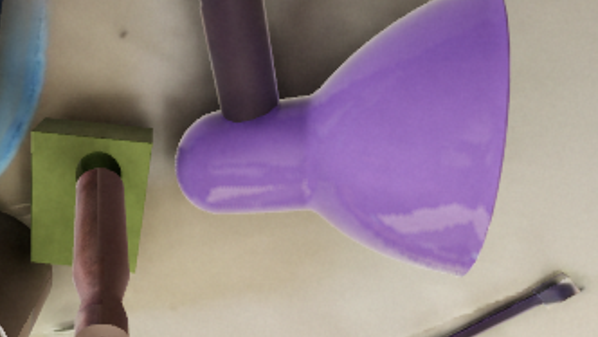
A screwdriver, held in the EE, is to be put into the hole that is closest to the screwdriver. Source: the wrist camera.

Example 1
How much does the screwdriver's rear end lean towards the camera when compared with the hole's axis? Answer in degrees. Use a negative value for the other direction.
-16.0
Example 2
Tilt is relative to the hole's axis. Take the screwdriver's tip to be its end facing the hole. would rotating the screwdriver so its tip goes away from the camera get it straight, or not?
yes
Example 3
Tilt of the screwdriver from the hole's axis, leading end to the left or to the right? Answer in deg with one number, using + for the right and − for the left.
-10.4
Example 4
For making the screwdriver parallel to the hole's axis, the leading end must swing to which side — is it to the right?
Yes
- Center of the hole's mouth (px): (98, 175)
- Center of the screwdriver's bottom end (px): (100, 183)
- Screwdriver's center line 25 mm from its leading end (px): (100, 219)
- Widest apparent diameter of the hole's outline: 47 px
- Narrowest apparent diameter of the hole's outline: 45 px
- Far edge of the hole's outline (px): (91, 196)
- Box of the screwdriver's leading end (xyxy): [80, 166, 120, 199]
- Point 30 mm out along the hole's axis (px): (91, 195)
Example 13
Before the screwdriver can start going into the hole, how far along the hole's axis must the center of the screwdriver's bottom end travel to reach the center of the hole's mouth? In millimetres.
Unclear from this far: roughly 0 to 22 mm. A closer look would settle it.
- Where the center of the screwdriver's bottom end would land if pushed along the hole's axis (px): (102, 175)
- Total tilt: 19.0°
